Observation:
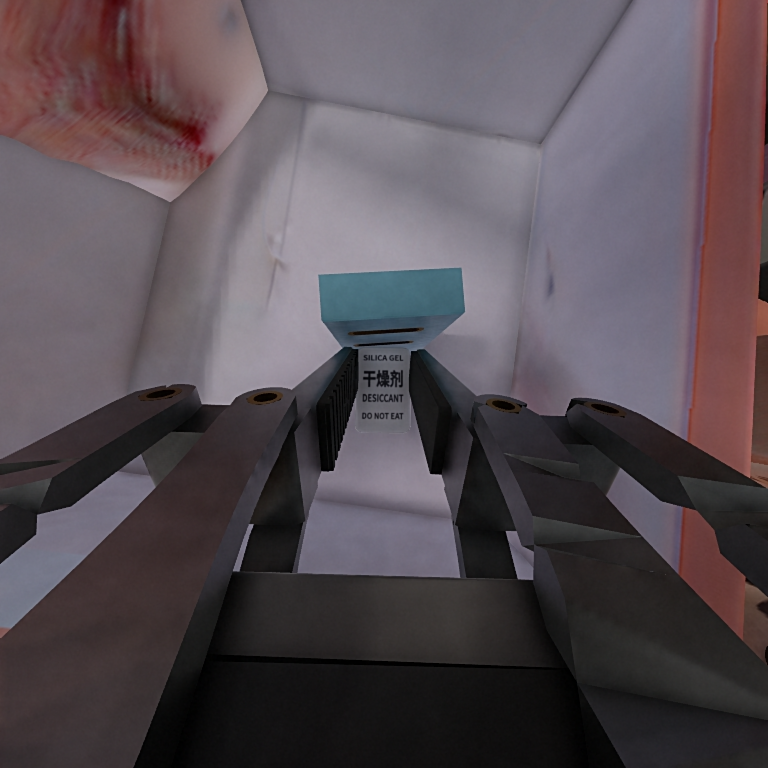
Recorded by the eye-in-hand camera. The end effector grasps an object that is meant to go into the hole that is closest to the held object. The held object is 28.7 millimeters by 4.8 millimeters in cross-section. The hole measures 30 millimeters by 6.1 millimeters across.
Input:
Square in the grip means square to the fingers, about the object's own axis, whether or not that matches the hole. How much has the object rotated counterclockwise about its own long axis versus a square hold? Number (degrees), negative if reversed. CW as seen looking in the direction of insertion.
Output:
+1

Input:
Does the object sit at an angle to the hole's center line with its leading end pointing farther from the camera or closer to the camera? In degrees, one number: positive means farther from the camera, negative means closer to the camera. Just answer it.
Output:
+7

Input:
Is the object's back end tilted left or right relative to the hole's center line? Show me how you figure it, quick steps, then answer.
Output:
Leading end at [383, 347]
30 mm back along its center line: [382, 403]
If it were straight, that would be at [387, 402]
The difference has a component of 4.8 px left
At about 1.9 px/mm, that's 4.8 / 1.9 = 2.5 mm
Its back end leans asin(2.5 / 30) = 5° that way, so its leading end points right
Answer: Left

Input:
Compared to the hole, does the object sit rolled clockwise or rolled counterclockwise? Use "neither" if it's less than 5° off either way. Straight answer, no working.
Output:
neither

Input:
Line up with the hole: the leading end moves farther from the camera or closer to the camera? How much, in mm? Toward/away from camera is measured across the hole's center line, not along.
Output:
Unclear from this view: probably between 1.0 mm farther and 13.0 mm farther. A closer look or another angle would help.

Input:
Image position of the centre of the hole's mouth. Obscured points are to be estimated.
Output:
[383, 343]

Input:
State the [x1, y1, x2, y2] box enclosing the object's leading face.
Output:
[359, 345, 408, 348]

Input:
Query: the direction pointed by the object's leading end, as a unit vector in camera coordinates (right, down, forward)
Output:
[0.01, -0.99, 0.14]

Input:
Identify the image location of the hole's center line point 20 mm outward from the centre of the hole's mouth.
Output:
[386, 379]

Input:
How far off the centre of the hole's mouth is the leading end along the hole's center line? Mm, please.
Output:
2.9 mm

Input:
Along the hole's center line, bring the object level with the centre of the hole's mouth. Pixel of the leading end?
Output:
[383, 341]
